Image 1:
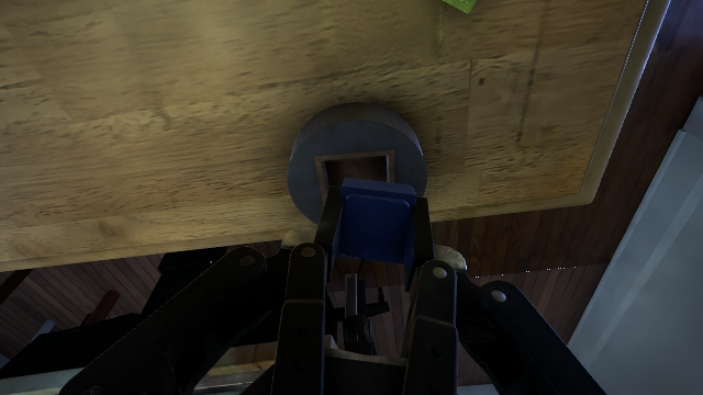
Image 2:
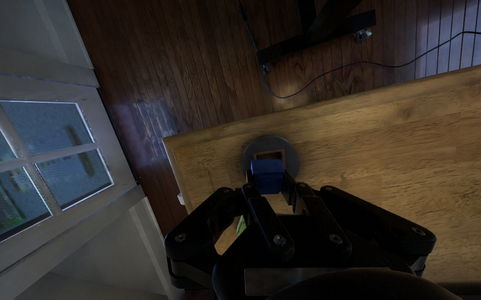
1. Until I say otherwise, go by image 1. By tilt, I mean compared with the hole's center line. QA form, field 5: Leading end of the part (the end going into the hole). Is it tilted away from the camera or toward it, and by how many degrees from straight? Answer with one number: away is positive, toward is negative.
24.1°
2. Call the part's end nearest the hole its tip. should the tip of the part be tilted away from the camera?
no
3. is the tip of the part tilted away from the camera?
yes
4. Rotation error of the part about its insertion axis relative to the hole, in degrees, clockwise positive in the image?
+10.8
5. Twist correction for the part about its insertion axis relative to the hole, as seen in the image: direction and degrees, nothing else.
counterclockwise 10.8°
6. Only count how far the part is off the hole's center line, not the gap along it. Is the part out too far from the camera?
Yes
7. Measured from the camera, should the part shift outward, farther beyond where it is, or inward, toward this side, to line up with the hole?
Inward
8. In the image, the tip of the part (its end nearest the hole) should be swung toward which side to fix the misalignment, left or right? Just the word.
left
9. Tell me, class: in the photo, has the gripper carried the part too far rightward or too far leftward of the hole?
It has carried it too far rightward.
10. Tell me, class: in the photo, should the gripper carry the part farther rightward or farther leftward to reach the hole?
It should carry it farther leftward.
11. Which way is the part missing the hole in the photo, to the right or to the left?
It's missing it to the right.
